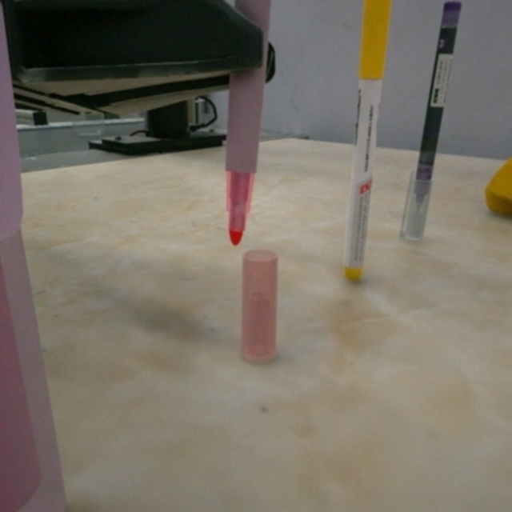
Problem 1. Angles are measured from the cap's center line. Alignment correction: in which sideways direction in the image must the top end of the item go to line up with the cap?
Left

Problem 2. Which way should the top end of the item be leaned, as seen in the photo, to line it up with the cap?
Left

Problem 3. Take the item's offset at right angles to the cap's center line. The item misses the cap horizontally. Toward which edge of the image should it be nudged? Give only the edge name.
right

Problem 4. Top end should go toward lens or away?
toward

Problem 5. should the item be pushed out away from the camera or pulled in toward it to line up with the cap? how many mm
pulled in toward the camera, 4.1 mm
